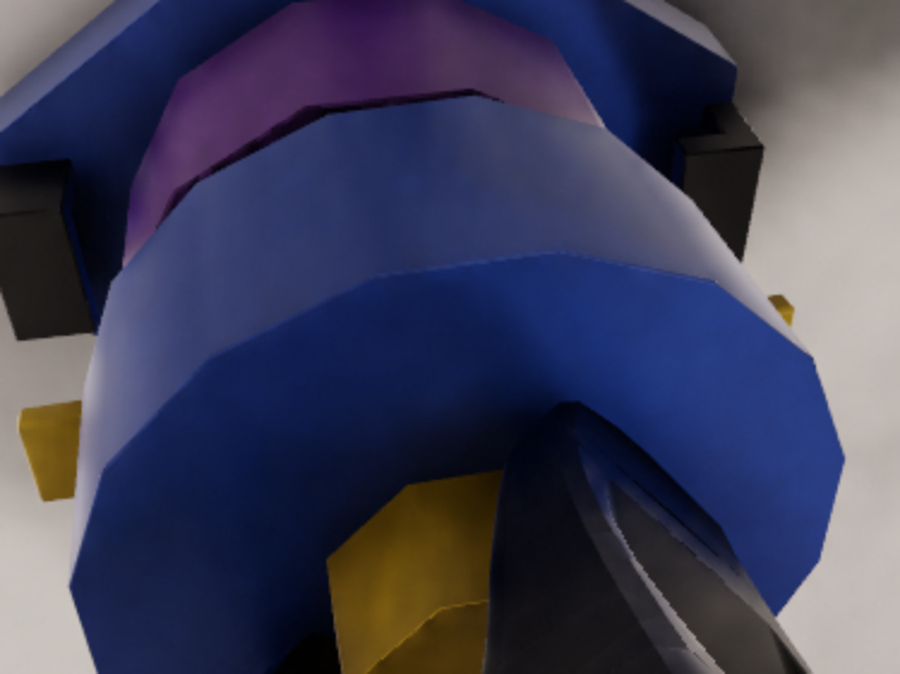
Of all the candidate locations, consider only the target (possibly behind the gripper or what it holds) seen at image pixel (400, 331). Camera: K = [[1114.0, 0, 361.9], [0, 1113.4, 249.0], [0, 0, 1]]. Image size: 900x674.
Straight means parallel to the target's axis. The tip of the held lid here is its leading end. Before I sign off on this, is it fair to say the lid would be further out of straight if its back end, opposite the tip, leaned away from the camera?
No
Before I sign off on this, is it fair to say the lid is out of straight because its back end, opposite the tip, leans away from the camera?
No
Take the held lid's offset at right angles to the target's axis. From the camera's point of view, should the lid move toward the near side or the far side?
Toward the near side.
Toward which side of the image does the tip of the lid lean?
Left
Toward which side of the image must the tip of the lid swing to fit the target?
Right
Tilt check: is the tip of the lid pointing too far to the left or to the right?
left
